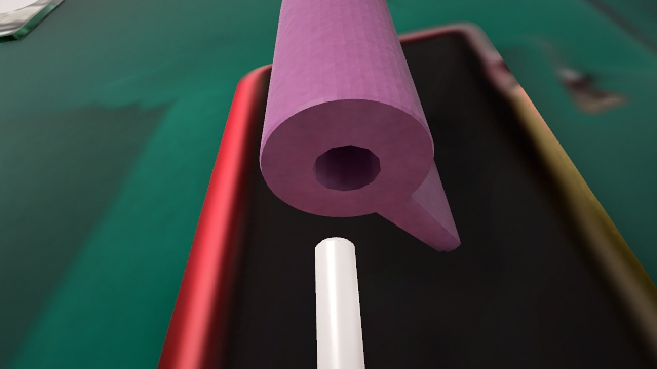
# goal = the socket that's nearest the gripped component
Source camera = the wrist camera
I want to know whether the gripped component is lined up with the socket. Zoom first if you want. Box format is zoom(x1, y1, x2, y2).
zoom(190, 59, 500, 369)
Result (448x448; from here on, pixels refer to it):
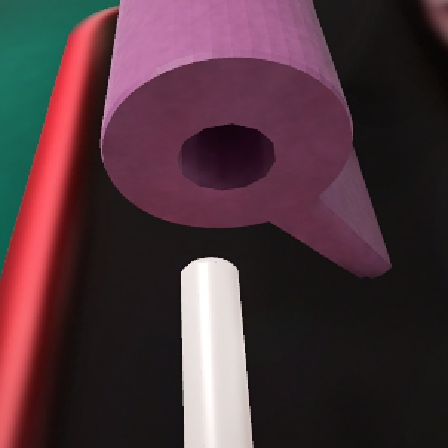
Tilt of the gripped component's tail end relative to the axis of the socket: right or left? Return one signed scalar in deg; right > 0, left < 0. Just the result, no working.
0
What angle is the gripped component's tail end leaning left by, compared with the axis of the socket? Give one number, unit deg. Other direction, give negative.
0
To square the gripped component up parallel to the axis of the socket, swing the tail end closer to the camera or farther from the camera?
Closer
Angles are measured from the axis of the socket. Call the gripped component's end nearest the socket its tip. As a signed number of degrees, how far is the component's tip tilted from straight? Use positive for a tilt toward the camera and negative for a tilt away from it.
+9°
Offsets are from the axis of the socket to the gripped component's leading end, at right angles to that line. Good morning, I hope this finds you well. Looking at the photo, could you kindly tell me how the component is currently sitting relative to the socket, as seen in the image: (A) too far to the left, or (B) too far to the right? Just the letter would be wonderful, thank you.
A
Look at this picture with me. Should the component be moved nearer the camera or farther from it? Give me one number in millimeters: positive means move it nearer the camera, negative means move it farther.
+3.2 mm
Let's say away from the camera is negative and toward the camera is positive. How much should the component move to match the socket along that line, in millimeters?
+3.2 mm
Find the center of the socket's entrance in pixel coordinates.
[226, 159]
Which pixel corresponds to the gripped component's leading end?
[209, 264]
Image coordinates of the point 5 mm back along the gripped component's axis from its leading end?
[212, 326]
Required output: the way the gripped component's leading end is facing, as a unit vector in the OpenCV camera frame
[-0.04, -0.86, 0.50]
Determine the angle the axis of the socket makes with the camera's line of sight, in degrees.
48
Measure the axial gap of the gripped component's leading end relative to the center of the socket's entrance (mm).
8.6
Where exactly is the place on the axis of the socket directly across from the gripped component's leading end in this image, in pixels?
[233, 242]
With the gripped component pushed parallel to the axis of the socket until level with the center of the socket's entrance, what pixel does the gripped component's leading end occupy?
[205, 183]
